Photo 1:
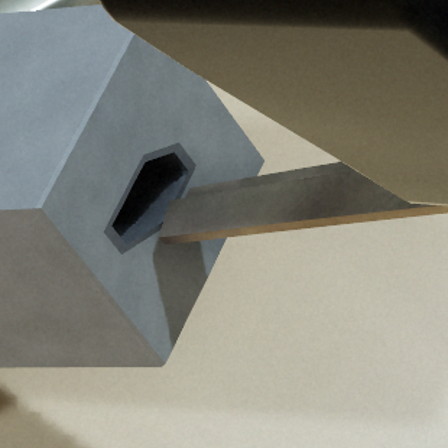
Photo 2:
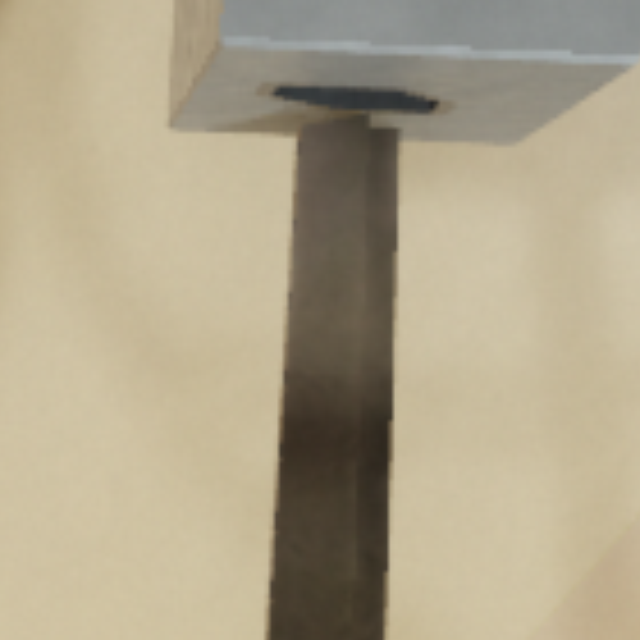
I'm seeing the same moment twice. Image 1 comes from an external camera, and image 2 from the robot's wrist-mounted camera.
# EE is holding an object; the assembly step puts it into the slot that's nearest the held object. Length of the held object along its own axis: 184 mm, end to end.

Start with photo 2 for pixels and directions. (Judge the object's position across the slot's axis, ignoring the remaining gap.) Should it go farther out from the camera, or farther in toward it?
Farther in toward the camera, 3.9 mm.

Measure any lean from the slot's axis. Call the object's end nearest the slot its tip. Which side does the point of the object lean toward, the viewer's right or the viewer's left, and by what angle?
The viewer's left, 3°

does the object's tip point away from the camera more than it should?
yes

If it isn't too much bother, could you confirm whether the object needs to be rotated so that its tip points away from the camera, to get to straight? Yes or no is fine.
No
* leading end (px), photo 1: x=171, y=216
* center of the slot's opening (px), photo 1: x=151, y=198
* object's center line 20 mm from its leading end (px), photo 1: x=297, y=198
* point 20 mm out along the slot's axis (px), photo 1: x=283, y=192
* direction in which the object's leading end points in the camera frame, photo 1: [-0.76, 0.15, 0.63]
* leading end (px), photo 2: x=348, y=117
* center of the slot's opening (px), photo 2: x=356, y=99
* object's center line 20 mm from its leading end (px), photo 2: x=340, y=357
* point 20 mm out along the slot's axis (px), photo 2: x=336, y=349
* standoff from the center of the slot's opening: 0.5 mm
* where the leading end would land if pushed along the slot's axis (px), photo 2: x=349, y=110
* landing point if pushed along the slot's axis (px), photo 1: x=168, y=217
